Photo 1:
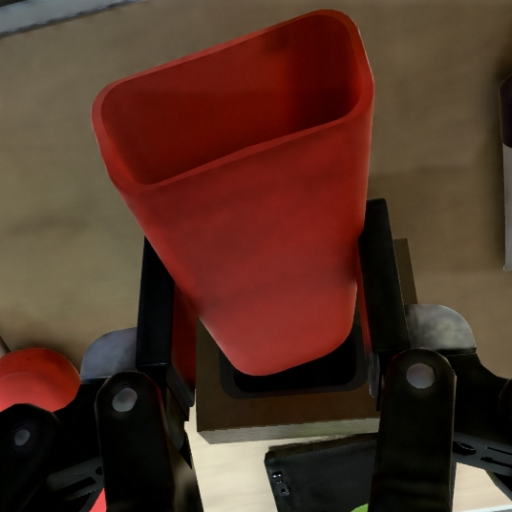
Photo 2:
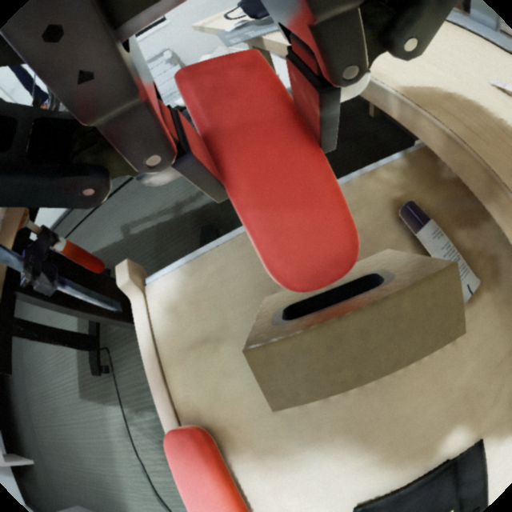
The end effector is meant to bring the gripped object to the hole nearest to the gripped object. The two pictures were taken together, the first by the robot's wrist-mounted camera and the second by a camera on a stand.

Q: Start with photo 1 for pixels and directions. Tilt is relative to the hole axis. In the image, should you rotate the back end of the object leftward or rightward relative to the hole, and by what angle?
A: Rightward, 2°

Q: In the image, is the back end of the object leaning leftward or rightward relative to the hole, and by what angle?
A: Leftward, 2°

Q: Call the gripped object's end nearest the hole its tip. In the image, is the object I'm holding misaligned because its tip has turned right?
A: Yes

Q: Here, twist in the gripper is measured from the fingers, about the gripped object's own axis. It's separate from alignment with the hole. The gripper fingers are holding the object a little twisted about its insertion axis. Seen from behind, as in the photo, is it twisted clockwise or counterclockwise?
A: Counterclockwise

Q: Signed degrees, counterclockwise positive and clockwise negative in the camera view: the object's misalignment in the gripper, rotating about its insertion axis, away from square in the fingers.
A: 16°

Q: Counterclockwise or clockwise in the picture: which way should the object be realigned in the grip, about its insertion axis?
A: clockwise

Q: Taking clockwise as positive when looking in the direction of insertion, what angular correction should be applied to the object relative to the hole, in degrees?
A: 15°

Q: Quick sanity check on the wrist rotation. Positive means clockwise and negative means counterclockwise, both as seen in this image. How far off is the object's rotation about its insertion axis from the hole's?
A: -15°

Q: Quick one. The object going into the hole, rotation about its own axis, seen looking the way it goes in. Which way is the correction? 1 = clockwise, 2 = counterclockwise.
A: 1

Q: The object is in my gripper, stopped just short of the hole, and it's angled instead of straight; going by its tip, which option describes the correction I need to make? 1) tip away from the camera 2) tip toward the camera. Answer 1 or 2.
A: 1

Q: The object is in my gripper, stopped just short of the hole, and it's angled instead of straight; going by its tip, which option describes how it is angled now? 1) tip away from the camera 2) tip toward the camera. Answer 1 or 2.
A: 2

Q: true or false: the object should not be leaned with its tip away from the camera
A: false

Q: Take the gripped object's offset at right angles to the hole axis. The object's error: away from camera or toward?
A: Away from the camera.

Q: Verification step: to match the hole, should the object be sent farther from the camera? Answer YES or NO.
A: NO

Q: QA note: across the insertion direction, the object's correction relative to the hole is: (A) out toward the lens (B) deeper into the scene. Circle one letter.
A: A
